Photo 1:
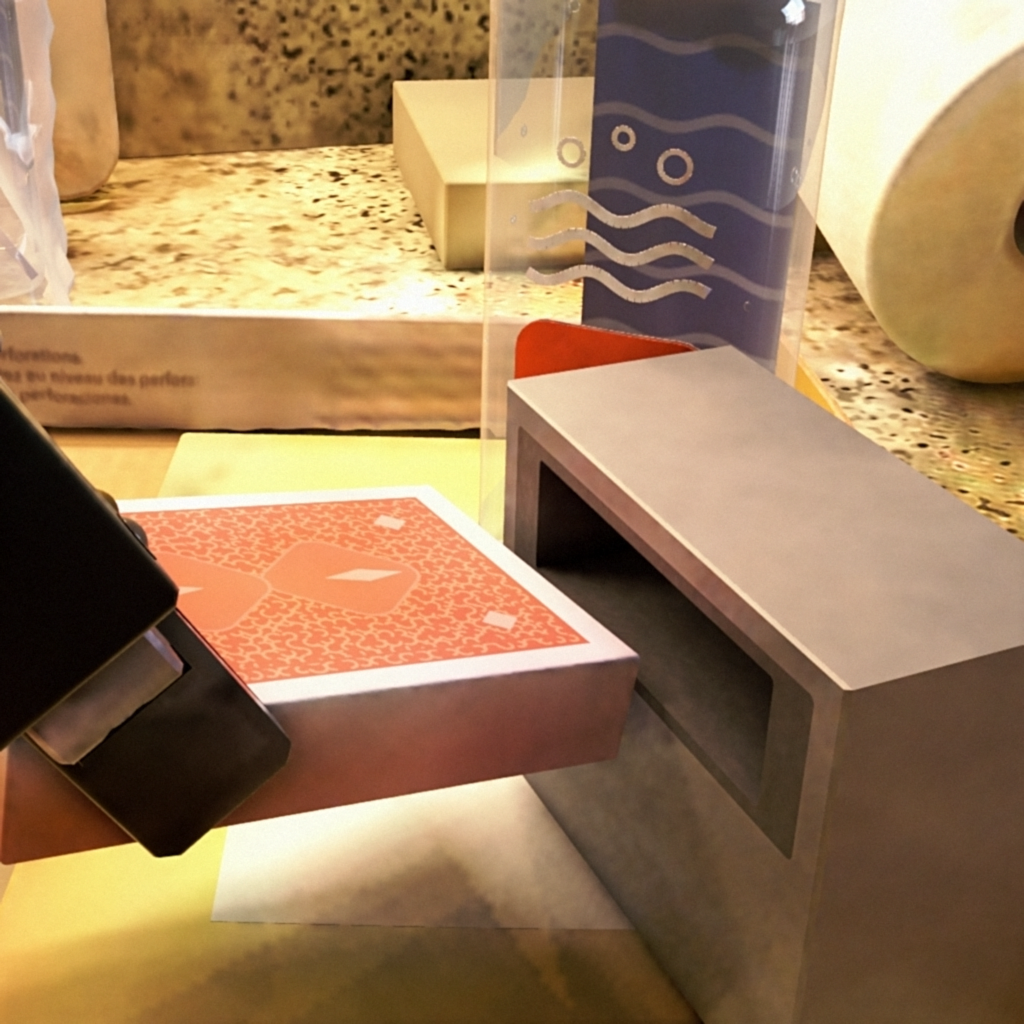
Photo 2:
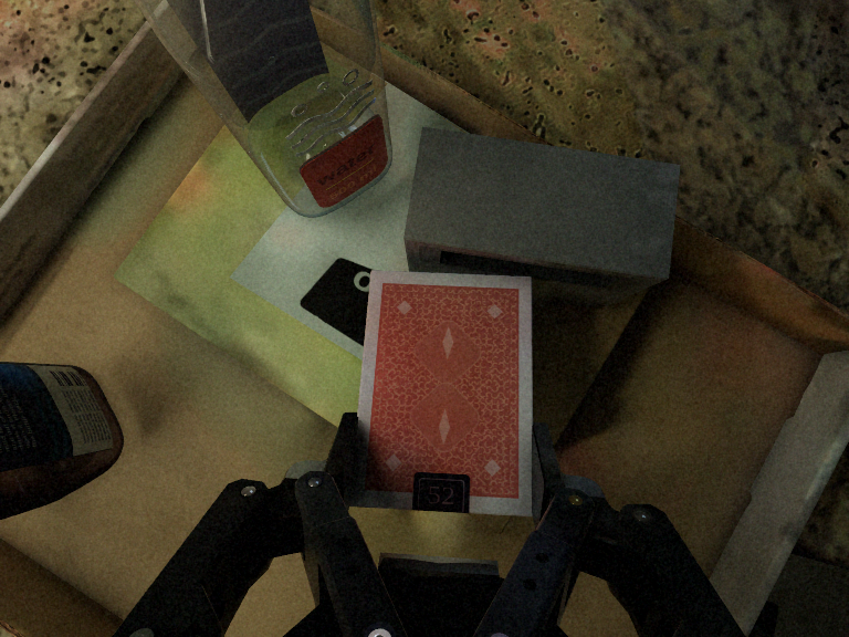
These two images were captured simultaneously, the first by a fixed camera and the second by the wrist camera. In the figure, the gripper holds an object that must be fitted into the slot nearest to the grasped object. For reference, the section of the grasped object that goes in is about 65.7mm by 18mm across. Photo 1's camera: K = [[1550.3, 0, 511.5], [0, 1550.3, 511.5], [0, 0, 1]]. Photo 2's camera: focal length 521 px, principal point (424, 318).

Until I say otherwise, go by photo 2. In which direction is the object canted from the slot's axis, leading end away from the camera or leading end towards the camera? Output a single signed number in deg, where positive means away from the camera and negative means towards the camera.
10

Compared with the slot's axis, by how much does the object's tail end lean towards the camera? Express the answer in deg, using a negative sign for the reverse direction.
10

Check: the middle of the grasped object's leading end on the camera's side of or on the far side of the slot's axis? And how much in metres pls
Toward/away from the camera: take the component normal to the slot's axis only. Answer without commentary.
far side, 0.0117 m

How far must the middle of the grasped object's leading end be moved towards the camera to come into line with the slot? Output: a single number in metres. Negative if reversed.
0.0117

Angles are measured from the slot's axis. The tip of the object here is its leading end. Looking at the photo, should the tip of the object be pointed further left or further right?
It should be pointed further right.

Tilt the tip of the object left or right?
Right

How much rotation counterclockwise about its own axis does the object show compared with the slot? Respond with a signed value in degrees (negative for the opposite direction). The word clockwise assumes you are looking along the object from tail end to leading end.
2

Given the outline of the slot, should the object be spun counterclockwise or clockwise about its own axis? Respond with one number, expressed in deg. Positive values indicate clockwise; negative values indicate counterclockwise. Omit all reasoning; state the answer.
2

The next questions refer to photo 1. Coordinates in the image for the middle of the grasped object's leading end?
(516, 609)

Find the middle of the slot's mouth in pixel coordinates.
(638, 615)

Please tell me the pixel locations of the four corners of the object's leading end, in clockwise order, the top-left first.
(430, 481), (643, 656), (619, 760), (415, 571)

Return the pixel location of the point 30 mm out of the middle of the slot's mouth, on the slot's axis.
(449, 658)

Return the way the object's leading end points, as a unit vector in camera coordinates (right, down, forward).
[0.84, -0.06, 0.54]

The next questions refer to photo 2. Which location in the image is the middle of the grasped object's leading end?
(450, 280)

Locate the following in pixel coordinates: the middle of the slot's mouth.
(525, 270)

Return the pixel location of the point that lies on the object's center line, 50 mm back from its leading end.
(445, 398)

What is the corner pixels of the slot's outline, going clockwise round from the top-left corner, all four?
(440, 250), (621, 278), (602, 288), (439, 263)

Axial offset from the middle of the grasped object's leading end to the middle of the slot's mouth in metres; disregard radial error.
0.0059 m

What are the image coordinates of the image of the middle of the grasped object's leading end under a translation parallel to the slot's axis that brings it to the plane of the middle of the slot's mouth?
(452, 267)

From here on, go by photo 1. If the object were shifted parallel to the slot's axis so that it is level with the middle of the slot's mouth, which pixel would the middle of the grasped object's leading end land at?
(549, 602)
